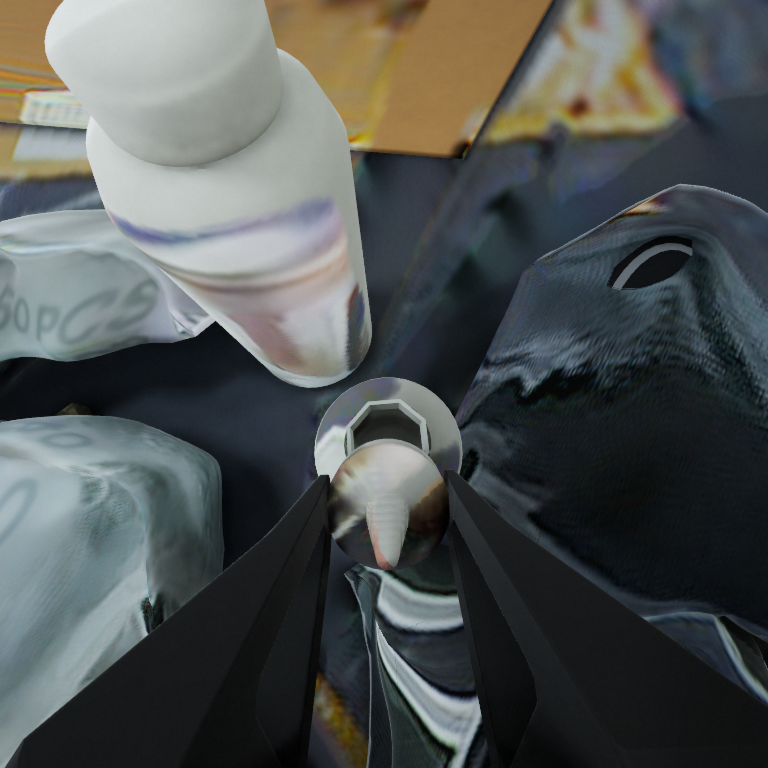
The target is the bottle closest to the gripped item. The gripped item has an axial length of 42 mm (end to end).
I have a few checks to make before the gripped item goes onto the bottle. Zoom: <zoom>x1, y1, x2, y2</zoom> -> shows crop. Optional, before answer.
<zoom>160, 310, 510, 660</zoom>
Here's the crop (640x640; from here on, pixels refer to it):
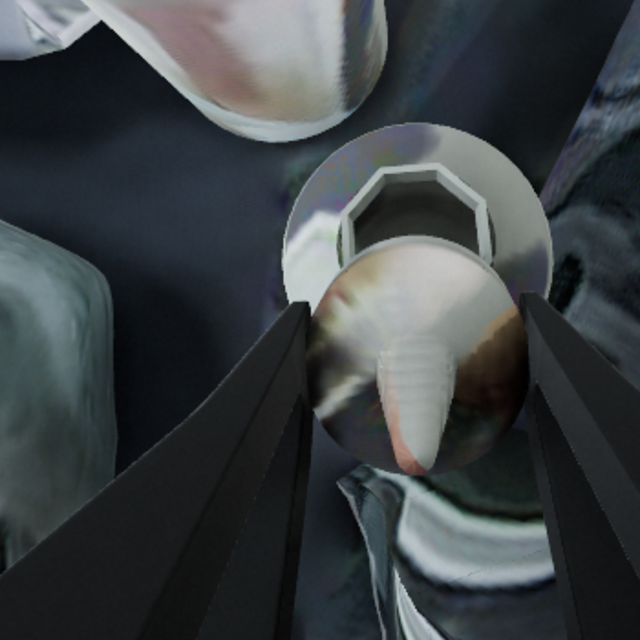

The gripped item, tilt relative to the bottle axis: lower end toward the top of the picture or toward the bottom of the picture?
up

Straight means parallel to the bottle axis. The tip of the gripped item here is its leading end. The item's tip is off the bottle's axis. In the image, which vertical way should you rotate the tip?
Down

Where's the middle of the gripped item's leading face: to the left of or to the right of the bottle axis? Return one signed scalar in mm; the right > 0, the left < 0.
0

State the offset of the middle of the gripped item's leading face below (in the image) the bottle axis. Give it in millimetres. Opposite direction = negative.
19

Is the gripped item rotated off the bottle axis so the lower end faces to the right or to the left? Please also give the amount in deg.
left, 0.1 degrees
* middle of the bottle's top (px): (415, 236)
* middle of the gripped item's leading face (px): (416, 335)
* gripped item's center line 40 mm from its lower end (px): (415, 452)
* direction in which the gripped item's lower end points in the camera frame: [0.01, -0.02, 1.00]

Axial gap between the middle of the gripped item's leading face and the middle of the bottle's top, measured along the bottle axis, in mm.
Hard to tell from nearly end-on: probably 0 to 11 mm. A look from the side would settle it.
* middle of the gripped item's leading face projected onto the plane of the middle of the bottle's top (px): (416, 334)
